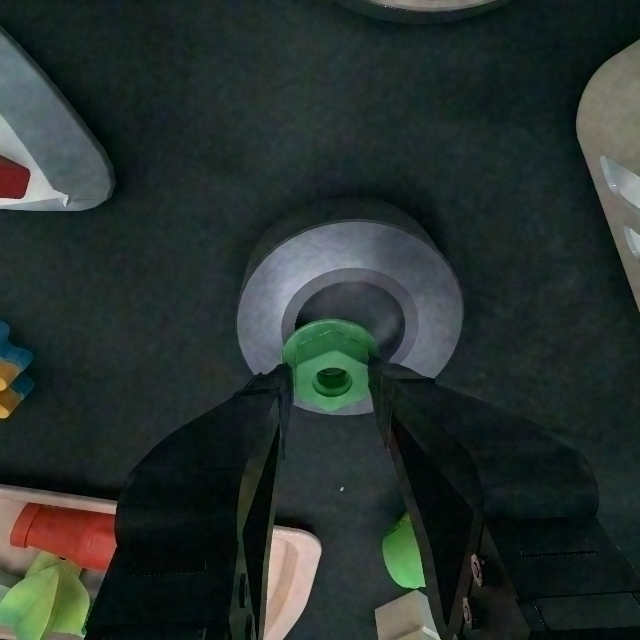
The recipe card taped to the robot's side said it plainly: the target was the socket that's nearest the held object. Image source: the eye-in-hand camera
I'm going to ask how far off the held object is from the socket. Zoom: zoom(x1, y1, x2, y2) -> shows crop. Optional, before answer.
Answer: zoom(210, 220, 450, 460)
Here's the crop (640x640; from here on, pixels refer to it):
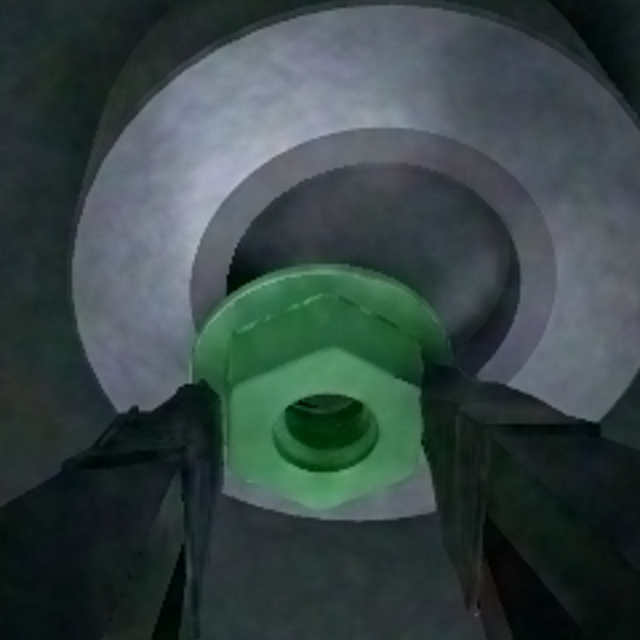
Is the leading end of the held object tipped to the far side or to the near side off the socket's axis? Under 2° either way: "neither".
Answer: Near side
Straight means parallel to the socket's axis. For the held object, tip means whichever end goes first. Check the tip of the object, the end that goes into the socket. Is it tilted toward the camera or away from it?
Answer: Toward the camera
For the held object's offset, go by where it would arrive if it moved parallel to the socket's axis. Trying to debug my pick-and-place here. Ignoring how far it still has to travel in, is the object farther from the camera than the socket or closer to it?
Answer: Farther
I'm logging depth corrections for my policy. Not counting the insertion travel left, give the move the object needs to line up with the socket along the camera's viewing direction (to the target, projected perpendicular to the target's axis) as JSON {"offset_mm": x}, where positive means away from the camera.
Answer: {"offset_mm": -9}
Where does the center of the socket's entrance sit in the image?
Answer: (373, 296)
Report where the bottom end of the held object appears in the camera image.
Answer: (320, 369)
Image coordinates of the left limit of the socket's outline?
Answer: (227, 315)
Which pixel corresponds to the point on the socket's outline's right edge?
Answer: (521, 276)
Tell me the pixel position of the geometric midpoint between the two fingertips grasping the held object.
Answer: (315, 391)
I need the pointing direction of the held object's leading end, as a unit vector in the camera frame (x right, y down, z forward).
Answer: [-0.03, -0.57, 0.82]
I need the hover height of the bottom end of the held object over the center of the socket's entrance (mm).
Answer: 2
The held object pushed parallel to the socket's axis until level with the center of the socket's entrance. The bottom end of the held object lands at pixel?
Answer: (320, 360)
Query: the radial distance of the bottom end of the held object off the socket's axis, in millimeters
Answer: 12
